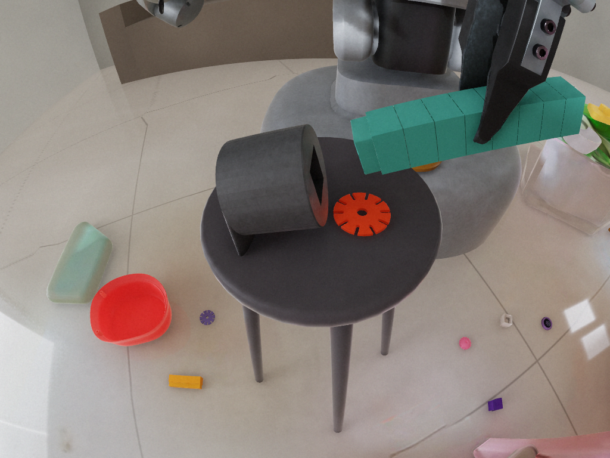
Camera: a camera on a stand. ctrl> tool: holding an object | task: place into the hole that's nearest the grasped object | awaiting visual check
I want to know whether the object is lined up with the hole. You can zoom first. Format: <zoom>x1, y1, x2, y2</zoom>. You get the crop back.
<zoom>240, 70, 530, 360</zoom>
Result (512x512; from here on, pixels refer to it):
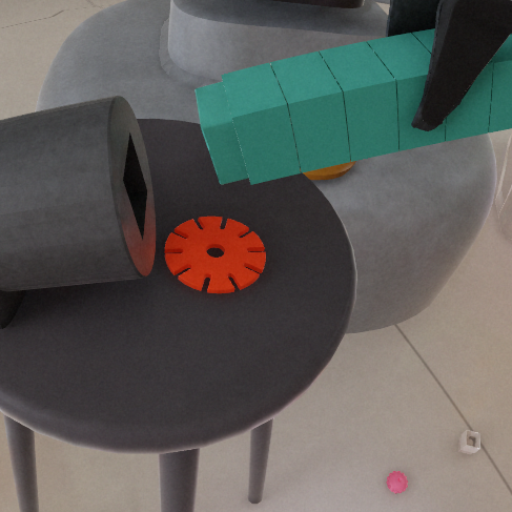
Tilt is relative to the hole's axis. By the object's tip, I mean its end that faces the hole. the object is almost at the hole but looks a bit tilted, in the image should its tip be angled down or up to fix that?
its tip should be angled up.
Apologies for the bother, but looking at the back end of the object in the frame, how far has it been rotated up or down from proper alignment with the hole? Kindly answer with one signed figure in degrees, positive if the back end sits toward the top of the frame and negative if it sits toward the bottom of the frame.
+7°
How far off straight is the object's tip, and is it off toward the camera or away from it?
2°, away from the camera
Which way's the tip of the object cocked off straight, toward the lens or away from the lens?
Away
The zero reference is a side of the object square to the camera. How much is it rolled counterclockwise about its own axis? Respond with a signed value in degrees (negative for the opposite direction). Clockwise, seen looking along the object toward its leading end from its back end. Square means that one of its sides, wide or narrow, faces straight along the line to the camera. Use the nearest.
35
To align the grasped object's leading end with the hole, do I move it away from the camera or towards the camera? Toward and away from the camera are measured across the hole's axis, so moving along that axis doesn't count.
away
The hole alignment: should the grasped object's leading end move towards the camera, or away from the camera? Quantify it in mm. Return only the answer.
away, 5.3 mm
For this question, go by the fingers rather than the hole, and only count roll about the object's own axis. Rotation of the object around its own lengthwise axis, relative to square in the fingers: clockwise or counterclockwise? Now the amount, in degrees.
counterclockwise, 7°
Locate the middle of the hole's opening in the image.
[136, 185]
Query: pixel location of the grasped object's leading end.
[207, 136]
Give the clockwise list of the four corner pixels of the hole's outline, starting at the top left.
[129, 131], [147, 190], [142, 241], [123, 180]
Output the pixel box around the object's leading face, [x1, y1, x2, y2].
[194, 87, 220, 186]
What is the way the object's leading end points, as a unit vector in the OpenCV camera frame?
[-0.93, 0.21, 0.31]
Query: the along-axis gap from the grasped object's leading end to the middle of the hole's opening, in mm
21.0 mm
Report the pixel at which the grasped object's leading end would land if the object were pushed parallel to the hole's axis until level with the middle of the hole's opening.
[126, 147]
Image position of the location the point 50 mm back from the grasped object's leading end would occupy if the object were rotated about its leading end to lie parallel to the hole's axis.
[399, 117]
